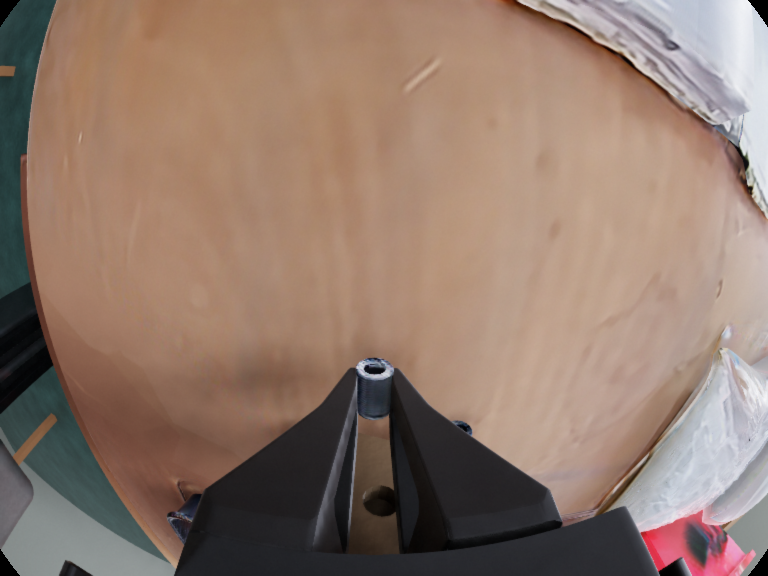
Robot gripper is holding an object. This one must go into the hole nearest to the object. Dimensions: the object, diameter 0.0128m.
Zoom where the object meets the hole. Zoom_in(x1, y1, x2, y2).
zoom_in(230, 306, 500, 576)
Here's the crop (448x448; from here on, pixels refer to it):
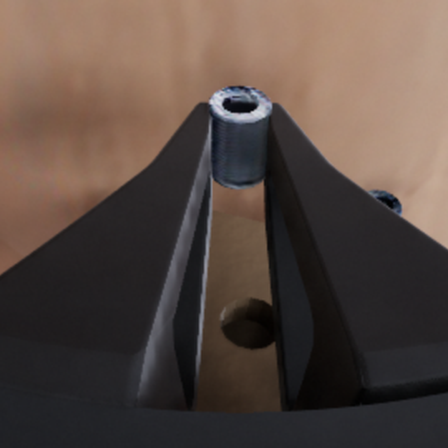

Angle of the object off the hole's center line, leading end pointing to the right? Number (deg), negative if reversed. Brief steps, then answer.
Leading end at (238,170)
10 mm back along its center line: (239,135)
If it were straight, that would be at (244,136)
The difference has a component of 5.3 px to the left
At about 4.87 px/mm, that's 5.3 / 4.87 = 1.1 mm
Its rear end leans asin(1.1 / 10) = 6° that way, so its leading end points to the right
Final answer: 6

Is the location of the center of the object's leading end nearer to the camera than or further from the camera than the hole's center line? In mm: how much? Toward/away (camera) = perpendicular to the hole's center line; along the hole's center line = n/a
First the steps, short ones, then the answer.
Leading end at (238,170), hole at (251,322)
Gap along the axis ≈ 32.1 mm
Pushed straight in, it lands at (222,257)
Its miss has a component of 58.0 px further from the camera
Scale that way ≈ 3.24 px/mm
Offset = 58.0 / 3.24 = 17.9 mm
Final answer: Further, 17.9 mm

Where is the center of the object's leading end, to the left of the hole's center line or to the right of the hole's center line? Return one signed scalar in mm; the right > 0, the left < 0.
-10.2

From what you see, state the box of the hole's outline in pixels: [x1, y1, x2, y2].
[219, 297, 282, 349]

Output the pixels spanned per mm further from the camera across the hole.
3.5

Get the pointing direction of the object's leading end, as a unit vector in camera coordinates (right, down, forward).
[-0.03, 0.93, 0.36]

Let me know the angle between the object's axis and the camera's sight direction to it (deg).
47 degrees

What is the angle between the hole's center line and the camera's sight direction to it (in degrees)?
31 degrees
